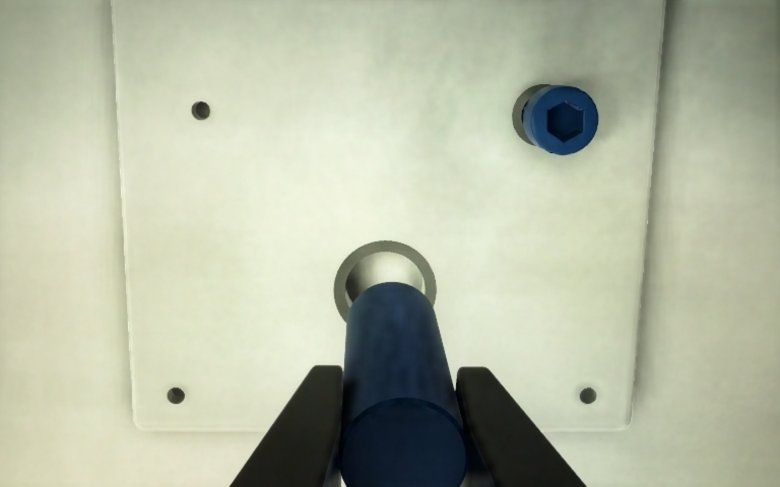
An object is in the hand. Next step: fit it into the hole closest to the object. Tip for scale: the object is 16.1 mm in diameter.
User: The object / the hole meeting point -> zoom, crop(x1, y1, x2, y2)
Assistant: crop(220, 107, 600, 487)
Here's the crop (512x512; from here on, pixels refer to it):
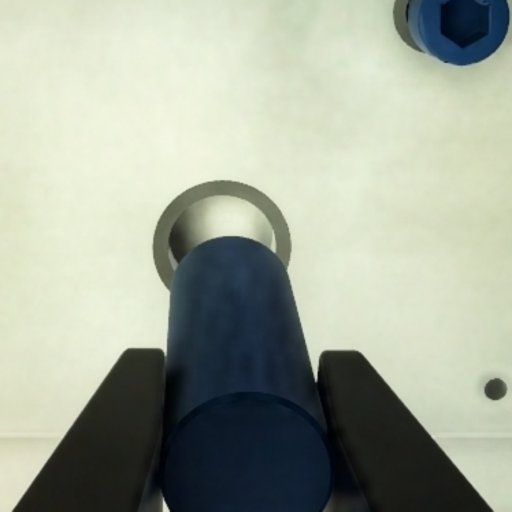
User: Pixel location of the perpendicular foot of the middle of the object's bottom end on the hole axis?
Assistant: (228, 304)
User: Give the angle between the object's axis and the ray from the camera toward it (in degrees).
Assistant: 19.9°
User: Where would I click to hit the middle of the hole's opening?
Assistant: (222, 248)
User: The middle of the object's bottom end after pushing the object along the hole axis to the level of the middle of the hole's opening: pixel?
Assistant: (223, 237)
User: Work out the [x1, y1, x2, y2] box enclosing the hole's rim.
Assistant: [167, 195, 275, 299]
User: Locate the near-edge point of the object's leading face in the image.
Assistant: (223, 235)
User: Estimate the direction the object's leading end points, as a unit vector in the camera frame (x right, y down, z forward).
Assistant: [-0.03, -0.25, 0.97]
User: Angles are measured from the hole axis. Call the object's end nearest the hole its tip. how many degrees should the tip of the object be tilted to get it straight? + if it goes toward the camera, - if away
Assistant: -1.9°
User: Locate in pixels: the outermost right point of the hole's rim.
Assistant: (276, 241)
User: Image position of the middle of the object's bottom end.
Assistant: (230, 292)
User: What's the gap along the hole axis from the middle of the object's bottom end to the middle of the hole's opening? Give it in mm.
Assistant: 28.3 mm
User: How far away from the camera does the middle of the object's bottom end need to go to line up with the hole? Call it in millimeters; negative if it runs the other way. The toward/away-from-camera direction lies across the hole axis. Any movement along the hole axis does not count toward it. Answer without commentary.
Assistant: 1.7
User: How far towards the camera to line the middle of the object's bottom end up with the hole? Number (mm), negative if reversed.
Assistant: -1.7
